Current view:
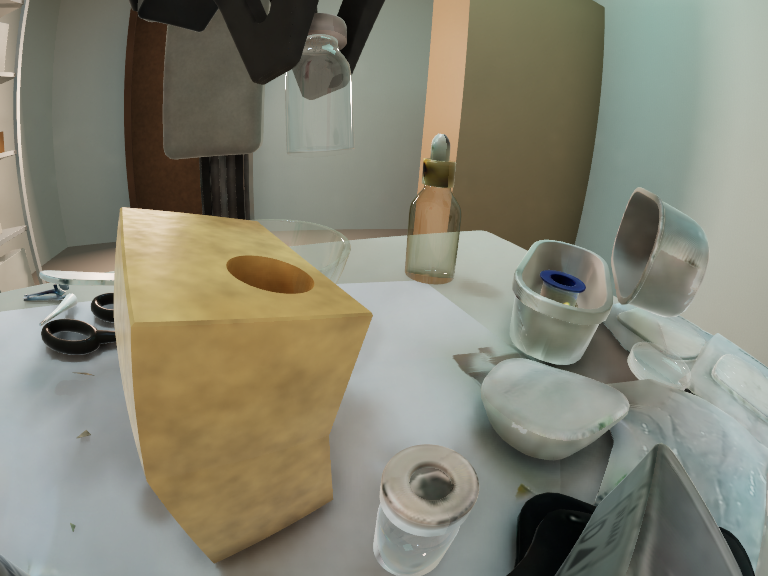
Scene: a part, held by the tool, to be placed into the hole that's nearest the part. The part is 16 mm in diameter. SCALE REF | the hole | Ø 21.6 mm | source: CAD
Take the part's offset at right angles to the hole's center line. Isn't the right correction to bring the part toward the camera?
Yes

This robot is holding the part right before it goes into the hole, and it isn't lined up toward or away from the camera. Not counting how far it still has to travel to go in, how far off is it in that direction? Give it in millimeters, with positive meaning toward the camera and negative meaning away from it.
-5.9 mm

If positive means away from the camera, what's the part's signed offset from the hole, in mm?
+5.9 mm

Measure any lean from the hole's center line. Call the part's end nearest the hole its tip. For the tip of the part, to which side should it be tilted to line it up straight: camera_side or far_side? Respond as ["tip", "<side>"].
["tip", "far_side"]

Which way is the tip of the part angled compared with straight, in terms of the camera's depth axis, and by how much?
Toward the camera, 11°

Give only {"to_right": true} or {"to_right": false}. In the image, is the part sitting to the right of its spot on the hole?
{"to_right": true}

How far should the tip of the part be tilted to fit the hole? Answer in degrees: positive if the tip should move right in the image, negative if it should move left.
-20°

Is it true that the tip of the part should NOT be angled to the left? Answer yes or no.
no
